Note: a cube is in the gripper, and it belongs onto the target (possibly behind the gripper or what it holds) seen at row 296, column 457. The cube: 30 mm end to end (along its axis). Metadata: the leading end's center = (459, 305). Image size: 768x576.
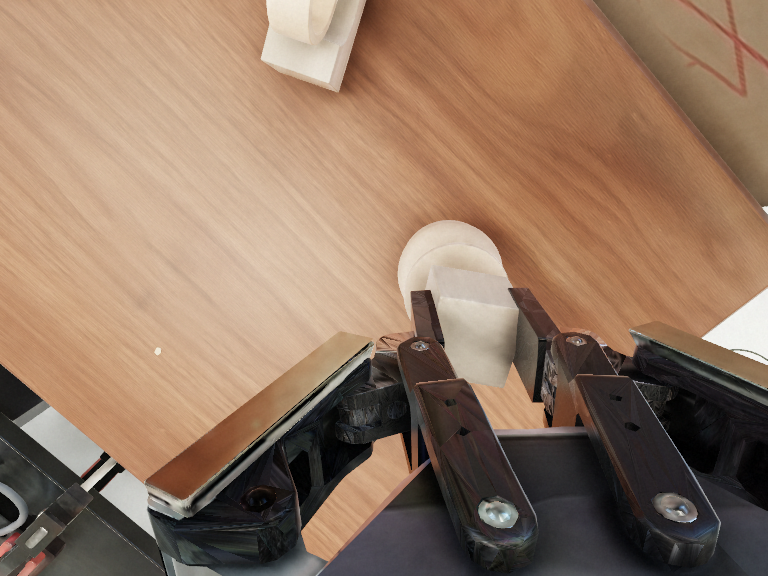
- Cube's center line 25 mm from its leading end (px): (470, 336)
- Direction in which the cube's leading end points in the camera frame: [0.01, -0.37, 0.93]
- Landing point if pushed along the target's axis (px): (458, 301)
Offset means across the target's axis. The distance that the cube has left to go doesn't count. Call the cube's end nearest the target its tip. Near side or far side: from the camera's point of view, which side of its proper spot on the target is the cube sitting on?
Far side
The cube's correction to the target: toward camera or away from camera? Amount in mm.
Toward camera, 2.0 mm.
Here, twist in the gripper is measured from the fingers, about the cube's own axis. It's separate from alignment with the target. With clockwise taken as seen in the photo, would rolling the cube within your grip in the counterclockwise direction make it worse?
No
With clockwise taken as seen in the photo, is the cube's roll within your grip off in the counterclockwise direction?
No
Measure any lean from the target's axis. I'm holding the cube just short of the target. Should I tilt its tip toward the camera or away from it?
Away from the camera.
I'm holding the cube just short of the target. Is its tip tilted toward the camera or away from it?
Toward the camera.
